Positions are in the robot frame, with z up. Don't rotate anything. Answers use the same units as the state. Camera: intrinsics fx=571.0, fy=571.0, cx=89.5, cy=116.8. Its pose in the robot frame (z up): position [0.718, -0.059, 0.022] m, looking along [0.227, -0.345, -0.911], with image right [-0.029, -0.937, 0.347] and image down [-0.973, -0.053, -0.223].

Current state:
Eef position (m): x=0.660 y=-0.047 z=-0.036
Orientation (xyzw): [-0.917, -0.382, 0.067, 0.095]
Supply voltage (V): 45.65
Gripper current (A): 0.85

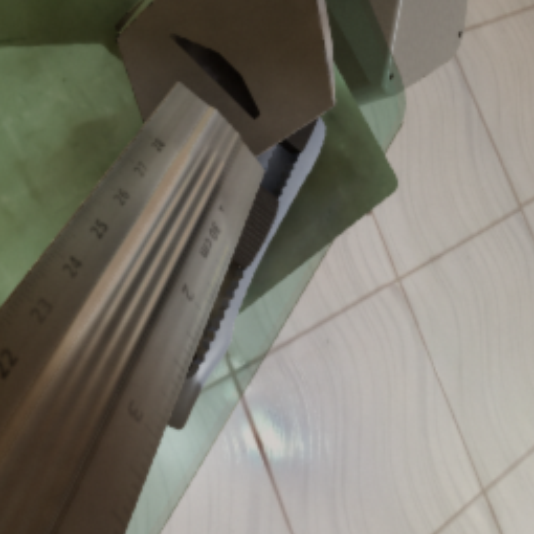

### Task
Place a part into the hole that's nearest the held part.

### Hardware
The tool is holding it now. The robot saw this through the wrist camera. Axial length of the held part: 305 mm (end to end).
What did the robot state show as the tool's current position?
x=0.660 y=-0.047 z=-0.036
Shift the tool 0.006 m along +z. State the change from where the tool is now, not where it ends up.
x=0.000 y=0.000 z=0.006
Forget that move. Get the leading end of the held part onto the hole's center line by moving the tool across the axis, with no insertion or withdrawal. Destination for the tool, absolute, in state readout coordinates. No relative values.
x=0.662 y=-0.043 z=-0.038
